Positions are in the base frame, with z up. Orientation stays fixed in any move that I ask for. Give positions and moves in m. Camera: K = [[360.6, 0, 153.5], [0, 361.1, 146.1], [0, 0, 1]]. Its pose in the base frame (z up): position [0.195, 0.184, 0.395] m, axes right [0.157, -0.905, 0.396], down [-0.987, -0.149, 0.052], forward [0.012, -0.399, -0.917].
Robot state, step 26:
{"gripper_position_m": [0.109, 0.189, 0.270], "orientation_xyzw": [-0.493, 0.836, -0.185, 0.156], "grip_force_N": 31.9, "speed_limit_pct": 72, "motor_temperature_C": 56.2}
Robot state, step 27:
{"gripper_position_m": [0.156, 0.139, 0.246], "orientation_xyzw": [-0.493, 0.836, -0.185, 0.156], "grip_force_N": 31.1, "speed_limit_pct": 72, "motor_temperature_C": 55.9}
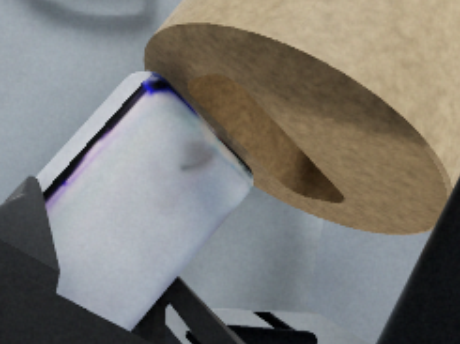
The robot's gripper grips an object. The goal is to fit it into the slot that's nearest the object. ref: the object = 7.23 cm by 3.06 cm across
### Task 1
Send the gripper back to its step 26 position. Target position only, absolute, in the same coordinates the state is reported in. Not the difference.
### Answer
[0.109, 0.189, 0.270]
